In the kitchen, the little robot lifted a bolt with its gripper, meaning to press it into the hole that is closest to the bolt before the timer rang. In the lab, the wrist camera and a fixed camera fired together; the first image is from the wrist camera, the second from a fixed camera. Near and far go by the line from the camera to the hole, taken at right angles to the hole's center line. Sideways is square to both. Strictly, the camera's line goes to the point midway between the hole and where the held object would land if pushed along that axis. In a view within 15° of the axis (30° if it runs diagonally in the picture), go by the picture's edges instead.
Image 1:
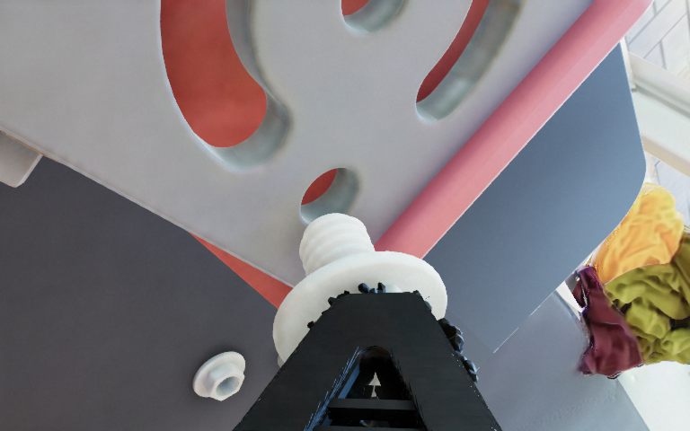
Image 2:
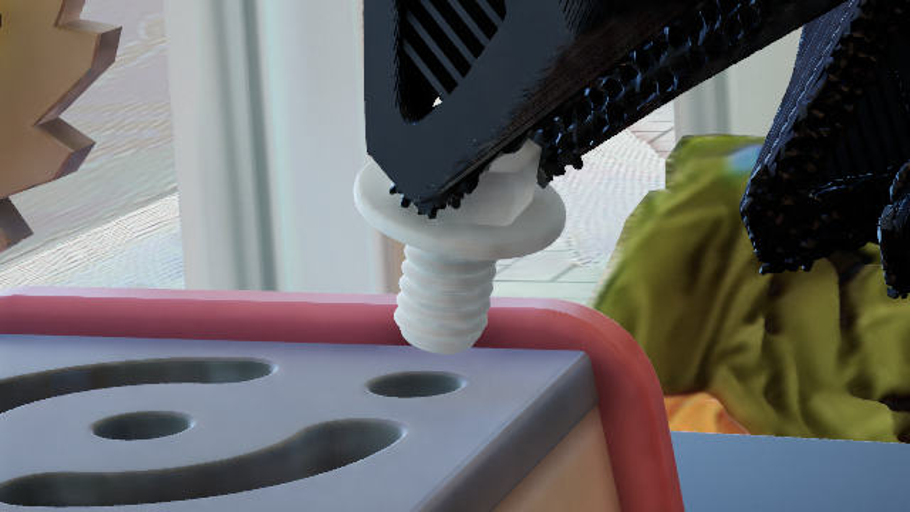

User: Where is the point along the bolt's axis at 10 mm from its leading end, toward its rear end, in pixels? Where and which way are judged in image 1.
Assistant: (343, 267)
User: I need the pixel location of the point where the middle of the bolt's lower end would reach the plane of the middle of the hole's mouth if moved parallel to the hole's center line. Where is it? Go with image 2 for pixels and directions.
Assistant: (441, 390)
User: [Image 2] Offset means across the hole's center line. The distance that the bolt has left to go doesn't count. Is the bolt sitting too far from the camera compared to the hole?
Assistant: No
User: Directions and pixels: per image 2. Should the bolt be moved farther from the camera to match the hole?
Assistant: Yes
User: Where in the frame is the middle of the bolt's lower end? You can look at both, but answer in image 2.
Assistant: (438, 333)
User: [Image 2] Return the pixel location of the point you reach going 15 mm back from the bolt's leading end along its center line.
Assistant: (451, 253)
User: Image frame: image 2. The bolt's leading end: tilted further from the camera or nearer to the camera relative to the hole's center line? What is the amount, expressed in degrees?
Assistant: 16.1 degrees further
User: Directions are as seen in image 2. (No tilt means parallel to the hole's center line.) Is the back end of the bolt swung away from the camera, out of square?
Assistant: No
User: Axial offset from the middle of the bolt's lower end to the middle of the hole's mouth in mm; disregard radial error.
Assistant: 9.5 mm
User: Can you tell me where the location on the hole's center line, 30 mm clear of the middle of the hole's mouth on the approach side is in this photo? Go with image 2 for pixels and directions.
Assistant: (404, 206)
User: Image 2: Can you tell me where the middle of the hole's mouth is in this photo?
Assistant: (416, 384)
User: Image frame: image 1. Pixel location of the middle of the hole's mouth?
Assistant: (330, 198)
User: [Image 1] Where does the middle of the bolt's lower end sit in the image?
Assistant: (331, 235)
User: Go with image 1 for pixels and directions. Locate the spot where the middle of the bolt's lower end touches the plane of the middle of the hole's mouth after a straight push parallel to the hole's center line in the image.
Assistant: (308, 211)
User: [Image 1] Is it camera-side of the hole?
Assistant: Yes.
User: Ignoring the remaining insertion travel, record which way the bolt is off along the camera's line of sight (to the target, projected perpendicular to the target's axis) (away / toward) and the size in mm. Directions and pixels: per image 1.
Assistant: Toward, 2.4 mm
